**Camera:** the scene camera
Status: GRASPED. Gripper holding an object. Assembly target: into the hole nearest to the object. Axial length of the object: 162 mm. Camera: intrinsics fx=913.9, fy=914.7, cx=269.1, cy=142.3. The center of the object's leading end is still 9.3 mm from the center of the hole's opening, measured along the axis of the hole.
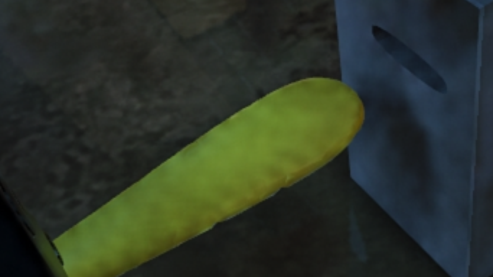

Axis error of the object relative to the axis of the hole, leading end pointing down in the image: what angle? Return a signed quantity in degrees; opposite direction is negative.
-3.8
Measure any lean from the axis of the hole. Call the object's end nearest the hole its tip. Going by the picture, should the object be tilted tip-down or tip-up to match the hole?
tip-down
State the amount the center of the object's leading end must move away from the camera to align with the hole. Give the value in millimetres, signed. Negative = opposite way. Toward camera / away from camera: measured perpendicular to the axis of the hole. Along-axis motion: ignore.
-9.2
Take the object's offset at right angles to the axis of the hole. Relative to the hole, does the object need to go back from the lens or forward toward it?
Forward toward the lens, 9.2 mm.
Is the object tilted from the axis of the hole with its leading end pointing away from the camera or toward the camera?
toward
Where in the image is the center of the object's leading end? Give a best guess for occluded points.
(354,91)
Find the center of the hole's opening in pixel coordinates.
(408,58)
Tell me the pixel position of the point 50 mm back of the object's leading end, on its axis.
(142,228)
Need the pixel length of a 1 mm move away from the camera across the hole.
2.4
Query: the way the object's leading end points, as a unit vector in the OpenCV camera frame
[0.83, -0.53, 0.19]
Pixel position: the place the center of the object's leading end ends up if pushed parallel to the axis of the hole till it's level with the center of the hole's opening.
(391,71)
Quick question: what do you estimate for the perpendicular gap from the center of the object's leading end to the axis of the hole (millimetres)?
9.2 mm
